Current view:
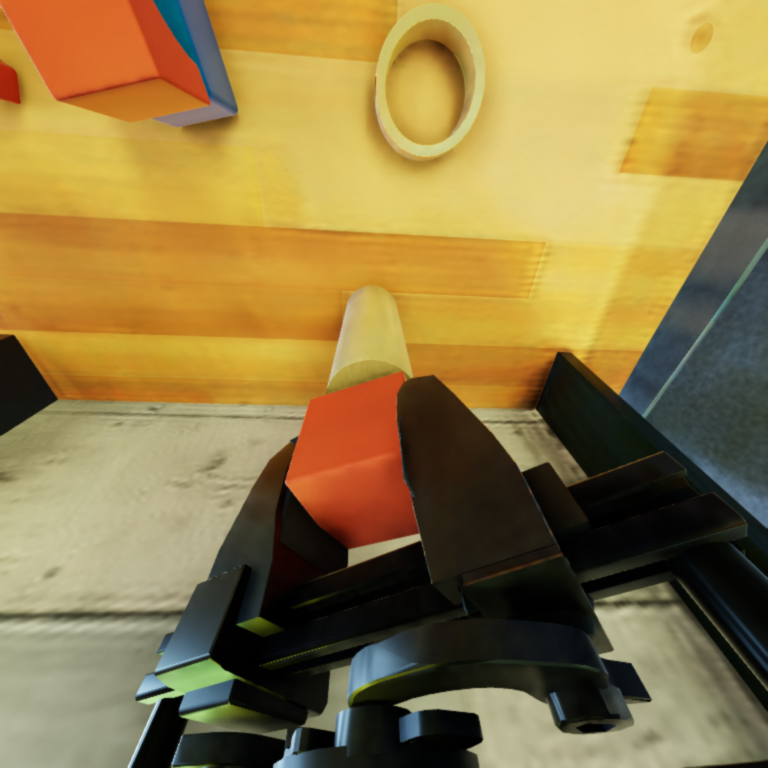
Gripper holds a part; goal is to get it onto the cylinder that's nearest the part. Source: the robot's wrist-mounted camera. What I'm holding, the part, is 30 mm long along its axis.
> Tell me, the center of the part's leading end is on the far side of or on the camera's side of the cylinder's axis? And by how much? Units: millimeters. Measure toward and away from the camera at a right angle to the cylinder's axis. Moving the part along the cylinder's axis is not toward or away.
far side, 5.1 mm
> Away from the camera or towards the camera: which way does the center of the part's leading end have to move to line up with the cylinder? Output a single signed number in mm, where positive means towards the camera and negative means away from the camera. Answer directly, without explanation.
5.1
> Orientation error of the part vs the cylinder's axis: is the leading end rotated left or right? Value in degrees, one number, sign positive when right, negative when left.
0
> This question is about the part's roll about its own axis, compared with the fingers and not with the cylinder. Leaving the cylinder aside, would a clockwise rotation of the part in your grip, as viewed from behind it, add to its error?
Yes
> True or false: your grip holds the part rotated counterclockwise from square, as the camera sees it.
False
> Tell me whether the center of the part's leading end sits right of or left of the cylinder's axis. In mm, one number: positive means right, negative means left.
0.2
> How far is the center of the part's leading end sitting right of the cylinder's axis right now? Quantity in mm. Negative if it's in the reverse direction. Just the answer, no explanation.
0.2
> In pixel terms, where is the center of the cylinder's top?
x=371, y=400
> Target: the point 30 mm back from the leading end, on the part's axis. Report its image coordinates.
x=372, y=505
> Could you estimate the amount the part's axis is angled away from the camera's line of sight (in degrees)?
39°
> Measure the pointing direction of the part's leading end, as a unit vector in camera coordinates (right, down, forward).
[-0.03, -0.53, 0.85]
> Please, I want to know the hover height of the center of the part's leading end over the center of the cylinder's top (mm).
4.7 mm
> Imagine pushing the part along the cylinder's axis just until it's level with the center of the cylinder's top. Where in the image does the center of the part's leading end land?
x=372, y=412
